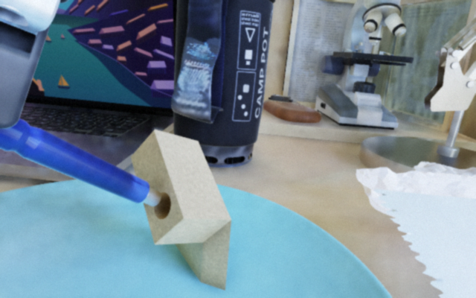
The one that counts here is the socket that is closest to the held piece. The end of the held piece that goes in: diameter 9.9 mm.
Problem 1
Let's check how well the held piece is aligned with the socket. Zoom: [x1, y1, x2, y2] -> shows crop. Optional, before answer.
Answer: [80, 160, 200, 280]
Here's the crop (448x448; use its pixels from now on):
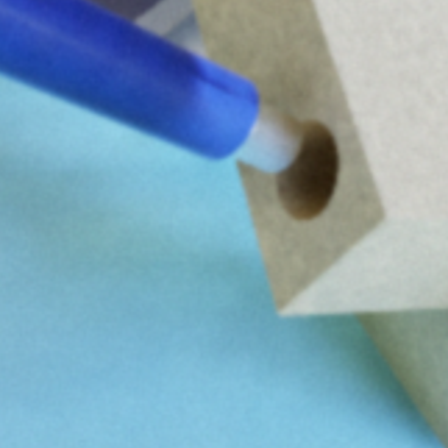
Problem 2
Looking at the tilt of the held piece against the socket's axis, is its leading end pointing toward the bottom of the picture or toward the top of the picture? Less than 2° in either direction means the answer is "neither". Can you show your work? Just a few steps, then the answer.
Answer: Leading end at (285, 146)
30 mm back along its center line: (68, 50)
If it were straight, that would be at (33, 127)
The difference has a component of 78.3 px toward the top of the picture
At about 10.23 px/mm, that's 78.3 / 10.23 = 7.7 mm
Its tail end leans asin(7.7 / 30) = 15° that way, so its leading end points toward the bottom of the picture
So: down
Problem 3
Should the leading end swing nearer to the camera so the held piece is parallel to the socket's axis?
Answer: yes
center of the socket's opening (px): (306, 170)
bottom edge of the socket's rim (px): (301, 221)
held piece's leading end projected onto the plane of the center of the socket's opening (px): (299, 147)
